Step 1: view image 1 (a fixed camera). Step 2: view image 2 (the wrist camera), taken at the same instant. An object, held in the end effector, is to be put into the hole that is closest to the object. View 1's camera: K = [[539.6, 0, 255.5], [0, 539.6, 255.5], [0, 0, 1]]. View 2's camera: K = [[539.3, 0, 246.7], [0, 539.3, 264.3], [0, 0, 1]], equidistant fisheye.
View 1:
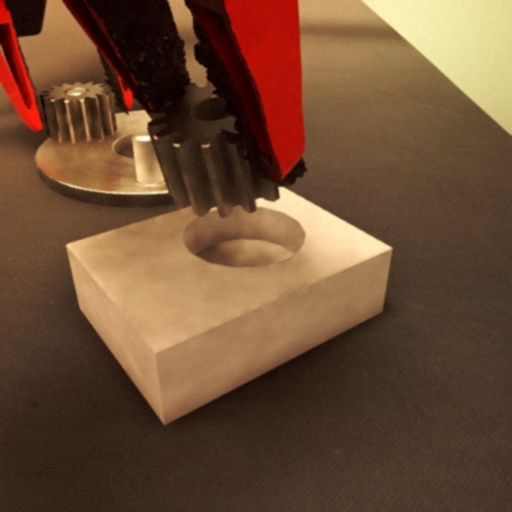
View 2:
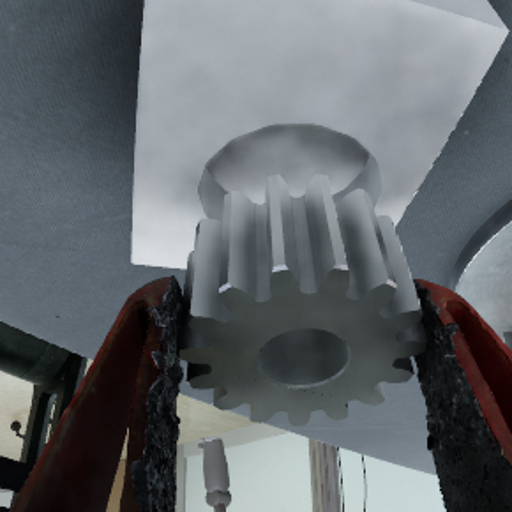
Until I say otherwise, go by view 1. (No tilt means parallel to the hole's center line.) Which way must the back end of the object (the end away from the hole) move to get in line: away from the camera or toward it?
Away from the camera

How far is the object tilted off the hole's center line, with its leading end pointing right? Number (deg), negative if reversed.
10

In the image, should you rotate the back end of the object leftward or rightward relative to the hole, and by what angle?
Rightward, 10°

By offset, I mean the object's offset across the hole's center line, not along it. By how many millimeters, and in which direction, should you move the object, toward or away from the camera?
5 mm away from the camera
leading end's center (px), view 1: (232, 177)
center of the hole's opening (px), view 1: (244, 233)
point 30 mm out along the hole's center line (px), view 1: (243, 153)
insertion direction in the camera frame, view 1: [0.00, 0.85, 0.53]
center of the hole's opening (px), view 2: (290, 194)
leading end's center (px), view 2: (294, 262)
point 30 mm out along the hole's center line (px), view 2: (298, 303)
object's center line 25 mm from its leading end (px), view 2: (304, 360)
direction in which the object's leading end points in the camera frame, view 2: [0.00, -0.66, 0.75]
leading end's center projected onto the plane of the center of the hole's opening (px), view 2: (288, 176)
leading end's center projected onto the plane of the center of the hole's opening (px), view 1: (234, 240)

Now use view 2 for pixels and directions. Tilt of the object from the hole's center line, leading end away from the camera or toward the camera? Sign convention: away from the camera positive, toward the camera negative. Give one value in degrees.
14
